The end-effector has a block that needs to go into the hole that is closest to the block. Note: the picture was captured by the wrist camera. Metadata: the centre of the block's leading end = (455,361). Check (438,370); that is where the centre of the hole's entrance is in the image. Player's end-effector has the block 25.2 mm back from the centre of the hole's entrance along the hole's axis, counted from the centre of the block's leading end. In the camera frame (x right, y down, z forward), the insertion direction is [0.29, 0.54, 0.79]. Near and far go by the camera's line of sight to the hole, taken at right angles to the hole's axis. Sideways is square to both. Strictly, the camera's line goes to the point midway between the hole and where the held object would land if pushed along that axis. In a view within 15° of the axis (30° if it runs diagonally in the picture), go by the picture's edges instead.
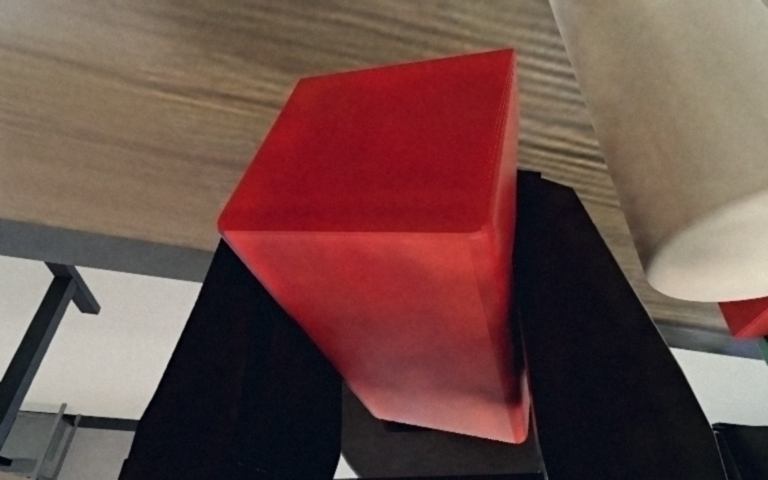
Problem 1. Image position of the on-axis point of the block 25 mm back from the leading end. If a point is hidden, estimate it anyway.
(431,299)
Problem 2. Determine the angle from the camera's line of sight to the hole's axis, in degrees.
20
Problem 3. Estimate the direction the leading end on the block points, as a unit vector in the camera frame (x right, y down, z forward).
[0.29, 0.62, 0.73]
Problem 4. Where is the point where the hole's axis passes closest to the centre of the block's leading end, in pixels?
(417,335)
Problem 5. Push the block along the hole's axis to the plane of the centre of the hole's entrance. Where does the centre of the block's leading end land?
(471,393)
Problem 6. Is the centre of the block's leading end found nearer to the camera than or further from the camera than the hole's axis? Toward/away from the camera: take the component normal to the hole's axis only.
nearer
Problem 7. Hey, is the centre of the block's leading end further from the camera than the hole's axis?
no
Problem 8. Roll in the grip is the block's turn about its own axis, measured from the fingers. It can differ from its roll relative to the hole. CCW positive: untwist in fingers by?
+13°
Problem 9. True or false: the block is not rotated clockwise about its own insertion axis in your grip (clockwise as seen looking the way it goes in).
False
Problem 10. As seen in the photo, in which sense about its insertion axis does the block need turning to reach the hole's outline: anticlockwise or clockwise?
anticlockwise
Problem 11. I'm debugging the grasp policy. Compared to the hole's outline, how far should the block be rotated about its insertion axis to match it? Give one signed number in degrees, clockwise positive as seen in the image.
-13°
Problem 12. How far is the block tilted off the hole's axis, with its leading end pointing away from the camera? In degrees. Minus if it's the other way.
-5
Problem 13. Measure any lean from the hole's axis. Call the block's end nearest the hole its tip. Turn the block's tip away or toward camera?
away
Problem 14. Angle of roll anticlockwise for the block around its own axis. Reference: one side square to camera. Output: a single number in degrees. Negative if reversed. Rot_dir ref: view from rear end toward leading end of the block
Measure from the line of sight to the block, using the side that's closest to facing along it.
-29
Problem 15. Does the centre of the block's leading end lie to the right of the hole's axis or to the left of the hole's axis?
right
